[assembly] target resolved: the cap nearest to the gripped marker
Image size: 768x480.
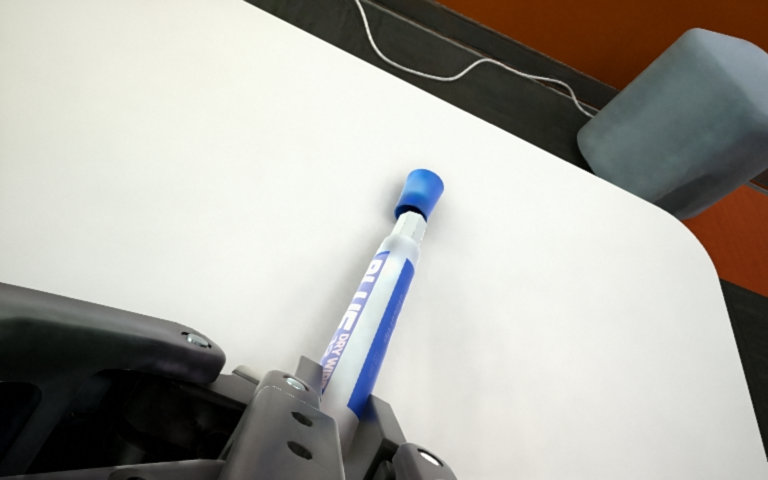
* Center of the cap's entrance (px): (410, 216)
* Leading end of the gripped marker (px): (412, 223)
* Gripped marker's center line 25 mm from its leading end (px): (396, 259)
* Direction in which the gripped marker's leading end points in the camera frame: [0.29, -0.58, 0.76]
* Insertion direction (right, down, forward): [0.35, -0.70, 0.62]
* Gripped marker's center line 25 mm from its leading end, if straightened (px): (393, 266)
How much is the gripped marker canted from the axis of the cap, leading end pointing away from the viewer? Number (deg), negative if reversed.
+11
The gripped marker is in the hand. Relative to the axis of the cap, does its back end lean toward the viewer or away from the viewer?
Toward
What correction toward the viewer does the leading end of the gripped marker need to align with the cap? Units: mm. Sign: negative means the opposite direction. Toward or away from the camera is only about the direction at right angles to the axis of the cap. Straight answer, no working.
-6.2
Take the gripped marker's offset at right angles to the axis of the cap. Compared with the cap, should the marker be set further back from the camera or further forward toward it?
Further back
